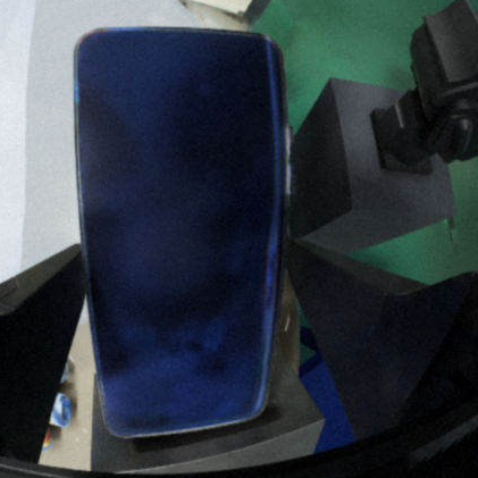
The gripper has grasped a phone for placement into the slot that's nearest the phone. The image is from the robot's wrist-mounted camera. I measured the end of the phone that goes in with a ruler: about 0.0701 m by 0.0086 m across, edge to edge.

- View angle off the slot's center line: 32.8°
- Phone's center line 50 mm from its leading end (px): [189, 337]
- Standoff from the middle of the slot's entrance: 0.78 cm

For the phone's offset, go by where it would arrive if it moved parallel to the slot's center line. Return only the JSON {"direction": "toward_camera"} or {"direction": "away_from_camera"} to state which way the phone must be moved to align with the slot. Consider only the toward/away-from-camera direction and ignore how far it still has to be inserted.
{"direction": "away_from_camera"}

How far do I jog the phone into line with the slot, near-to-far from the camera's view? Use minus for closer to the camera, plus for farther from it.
+2.1 mm
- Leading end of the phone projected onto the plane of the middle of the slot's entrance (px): [188, 435]
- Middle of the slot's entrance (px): [208, 429]

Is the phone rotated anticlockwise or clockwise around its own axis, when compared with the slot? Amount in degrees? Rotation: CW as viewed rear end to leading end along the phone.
Anticlockwise, 0.3°
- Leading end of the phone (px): [187, 426]

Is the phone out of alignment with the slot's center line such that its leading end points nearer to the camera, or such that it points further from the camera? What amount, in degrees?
Nearer, 7.9°

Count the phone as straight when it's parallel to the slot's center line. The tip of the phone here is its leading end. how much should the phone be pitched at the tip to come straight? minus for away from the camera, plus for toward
-7.9°
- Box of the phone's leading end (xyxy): [116, 410, 255, 438]

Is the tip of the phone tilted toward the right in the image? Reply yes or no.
no
